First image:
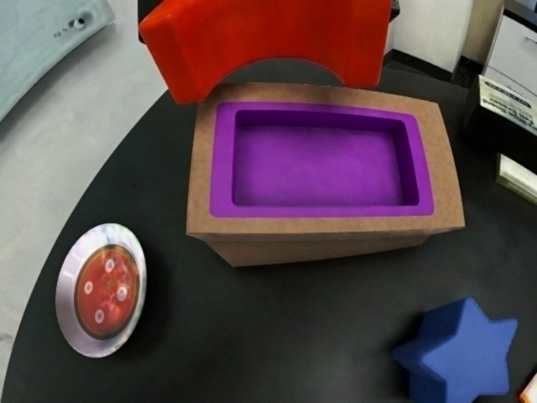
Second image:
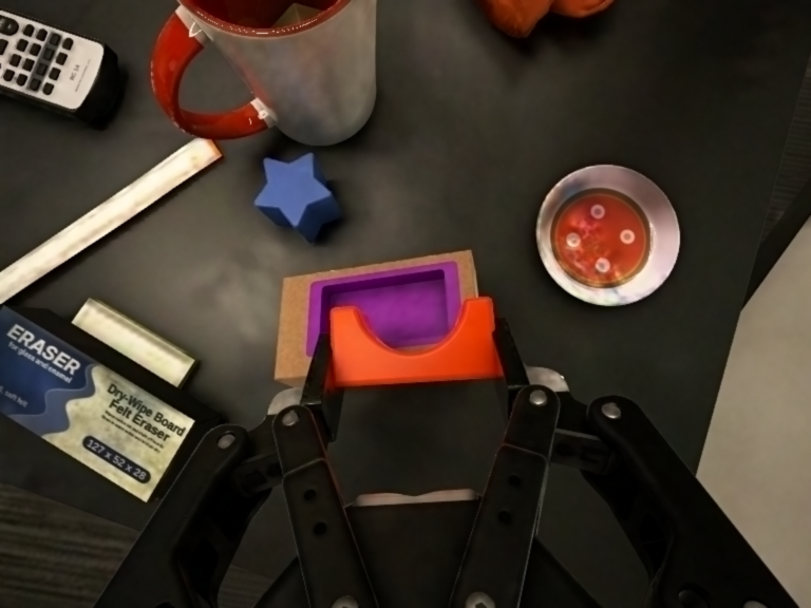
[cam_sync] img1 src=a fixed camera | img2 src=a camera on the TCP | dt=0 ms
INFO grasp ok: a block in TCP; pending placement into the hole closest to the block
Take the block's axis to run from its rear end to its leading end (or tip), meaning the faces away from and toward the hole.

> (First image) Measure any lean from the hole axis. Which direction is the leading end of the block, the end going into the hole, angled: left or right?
right

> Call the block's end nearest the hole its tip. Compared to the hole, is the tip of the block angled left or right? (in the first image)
Right.

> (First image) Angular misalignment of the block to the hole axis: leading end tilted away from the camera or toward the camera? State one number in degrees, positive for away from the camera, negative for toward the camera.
-10

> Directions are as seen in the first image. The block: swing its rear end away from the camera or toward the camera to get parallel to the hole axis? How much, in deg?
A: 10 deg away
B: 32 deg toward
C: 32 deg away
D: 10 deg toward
D

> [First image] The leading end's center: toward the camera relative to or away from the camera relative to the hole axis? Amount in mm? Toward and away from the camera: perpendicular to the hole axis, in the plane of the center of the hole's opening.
Away, 18.3 mm

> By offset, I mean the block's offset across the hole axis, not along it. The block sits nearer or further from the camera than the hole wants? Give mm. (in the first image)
Further, 18.3 mm.

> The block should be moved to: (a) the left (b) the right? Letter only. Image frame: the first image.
b

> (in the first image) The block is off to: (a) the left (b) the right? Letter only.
a
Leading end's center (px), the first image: (274, 66)
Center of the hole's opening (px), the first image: (332, 155)
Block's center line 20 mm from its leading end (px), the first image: (265, 10)
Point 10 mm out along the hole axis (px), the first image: (340, 142)
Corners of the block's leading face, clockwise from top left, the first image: (196, 58), (355, 42), (379, 89), (176, 107)
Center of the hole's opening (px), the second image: (381, 309)
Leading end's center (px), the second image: (415, 345)
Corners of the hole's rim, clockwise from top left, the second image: (321, 286), (444, 268), (449, 335), (318, 349)
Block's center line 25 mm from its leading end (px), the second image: (412, 342)
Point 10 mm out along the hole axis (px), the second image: (374, 301)
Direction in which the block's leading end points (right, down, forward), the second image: [0.06, 0.15, 0.99]
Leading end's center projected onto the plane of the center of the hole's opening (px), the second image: (422, 354)
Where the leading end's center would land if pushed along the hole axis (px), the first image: (272, 92)

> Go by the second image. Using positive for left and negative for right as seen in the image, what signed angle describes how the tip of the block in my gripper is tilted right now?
10°
